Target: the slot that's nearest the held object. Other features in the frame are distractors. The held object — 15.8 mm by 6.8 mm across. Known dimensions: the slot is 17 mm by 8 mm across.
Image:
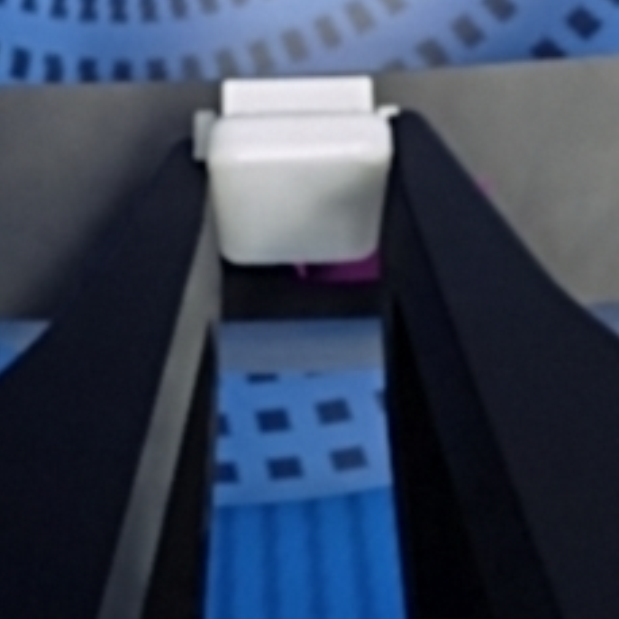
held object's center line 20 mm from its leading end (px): (297,136)
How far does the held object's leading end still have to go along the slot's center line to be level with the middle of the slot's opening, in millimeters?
Unclear when looking along the axis: probably 0 to 9 mm. A side view would help.
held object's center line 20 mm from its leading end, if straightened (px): (265,171)
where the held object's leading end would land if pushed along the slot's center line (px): (303,242)
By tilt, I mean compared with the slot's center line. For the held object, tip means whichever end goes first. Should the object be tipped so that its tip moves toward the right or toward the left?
Its tip should move toward the right.
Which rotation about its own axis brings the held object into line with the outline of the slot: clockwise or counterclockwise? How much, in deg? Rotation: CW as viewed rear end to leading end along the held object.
clockwise, 2 degrees
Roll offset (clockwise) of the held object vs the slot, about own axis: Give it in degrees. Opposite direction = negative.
-2
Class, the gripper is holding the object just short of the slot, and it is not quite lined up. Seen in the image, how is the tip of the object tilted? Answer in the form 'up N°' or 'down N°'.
down 8°
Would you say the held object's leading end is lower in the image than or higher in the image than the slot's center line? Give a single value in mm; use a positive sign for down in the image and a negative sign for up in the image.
0.3
